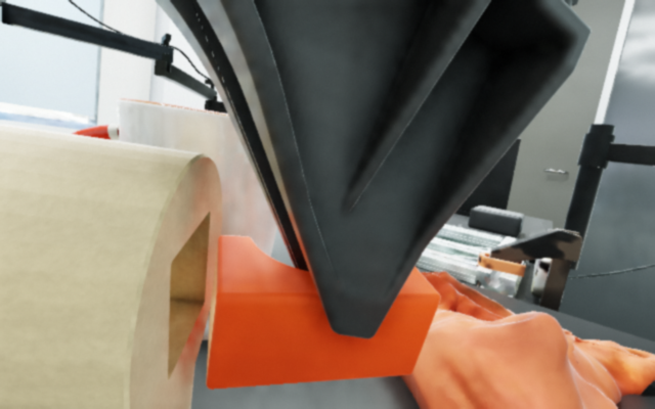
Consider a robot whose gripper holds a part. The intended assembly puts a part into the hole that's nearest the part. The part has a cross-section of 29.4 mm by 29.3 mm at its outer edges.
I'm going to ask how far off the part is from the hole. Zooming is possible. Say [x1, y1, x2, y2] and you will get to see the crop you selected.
[80, 9, 480, 409]
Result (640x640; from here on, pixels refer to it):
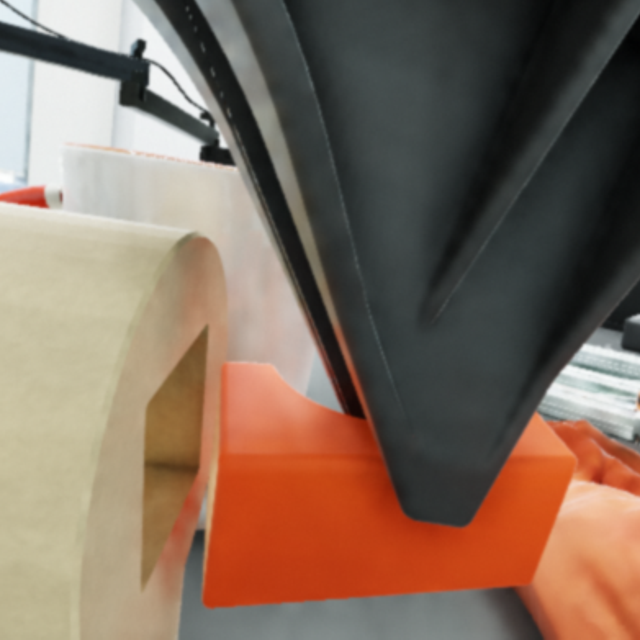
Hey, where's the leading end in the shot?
(212, 475)
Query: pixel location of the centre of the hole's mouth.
(178, 444)
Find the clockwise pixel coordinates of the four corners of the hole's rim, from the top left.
(209, 321), (199, 469), (140, 598), (145, 406)
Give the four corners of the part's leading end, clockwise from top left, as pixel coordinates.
(221, 358), (218, 457), (200, 612), (207, 487)
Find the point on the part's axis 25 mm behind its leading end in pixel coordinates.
(354, 475)
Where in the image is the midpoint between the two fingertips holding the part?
(411, 493)
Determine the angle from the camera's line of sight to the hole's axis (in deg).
77
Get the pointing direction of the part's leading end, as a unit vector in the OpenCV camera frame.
[-0.94, -0.09, -0.32]
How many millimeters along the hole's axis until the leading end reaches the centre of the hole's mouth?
4.7 mm
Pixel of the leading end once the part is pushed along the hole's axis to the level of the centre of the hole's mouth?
(183, 472)
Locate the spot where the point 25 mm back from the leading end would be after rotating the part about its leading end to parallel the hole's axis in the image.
(357, 490)
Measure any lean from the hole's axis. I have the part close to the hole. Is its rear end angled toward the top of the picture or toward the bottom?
Top
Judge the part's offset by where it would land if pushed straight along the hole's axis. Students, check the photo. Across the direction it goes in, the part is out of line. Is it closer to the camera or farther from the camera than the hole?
Farther
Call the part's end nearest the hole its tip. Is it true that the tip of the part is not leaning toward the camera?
No
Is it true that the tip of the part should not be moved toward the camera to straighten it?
Yes
